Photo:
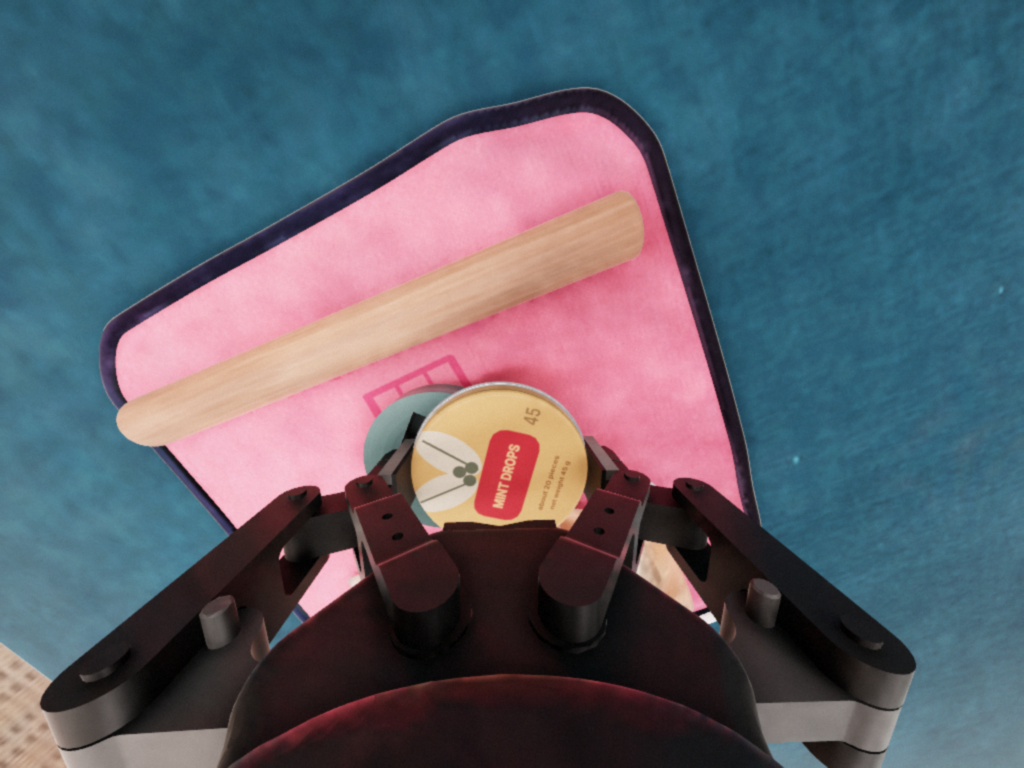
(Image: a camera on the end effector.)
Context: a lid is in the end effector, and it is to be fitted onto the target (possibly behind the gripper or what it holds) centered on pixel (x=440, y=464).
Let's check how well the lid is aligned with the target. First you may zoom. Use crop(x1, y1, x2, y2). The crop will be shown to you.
crop(320, 200, 750, 630)
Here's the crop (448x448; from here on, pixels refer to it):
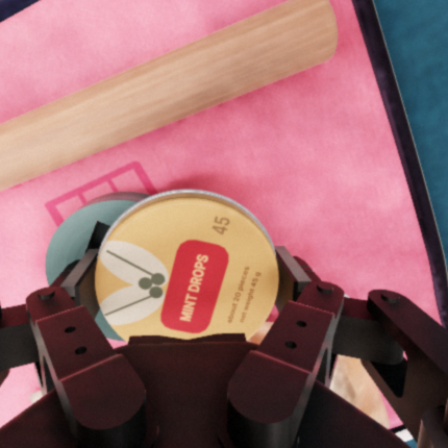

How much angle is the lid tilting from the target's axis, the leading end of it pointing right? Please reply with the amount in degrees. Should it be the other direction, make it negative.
-3

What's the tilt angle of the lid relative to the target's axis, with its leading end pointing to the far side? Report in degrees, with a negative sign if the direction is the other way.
2

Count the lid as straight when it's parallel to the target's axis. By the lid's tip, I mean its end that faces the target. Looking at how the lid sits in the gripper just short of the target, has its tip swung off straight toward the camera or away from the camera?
Its tip has swung 2° away from the camera.

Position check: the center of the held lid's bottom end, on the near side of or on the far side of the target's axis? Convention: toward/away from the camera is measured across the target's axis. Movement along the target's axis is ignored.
Near side
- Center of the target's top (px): (125, 276)
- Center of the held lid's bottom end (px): (187, 275)
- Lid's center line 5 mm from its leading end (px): (187, 281)
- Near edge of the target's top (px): (143, 202)
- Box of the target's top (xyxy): [45, 199, 205, 341]
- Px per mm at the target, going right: 2.2
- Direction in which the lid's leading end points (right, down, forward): [-0.04, -0.27, 0.96]
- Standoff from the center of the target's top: 7 mm
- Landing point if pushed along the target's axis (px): (188, 267)
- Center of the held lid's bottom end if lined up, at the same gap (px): (121, 284)
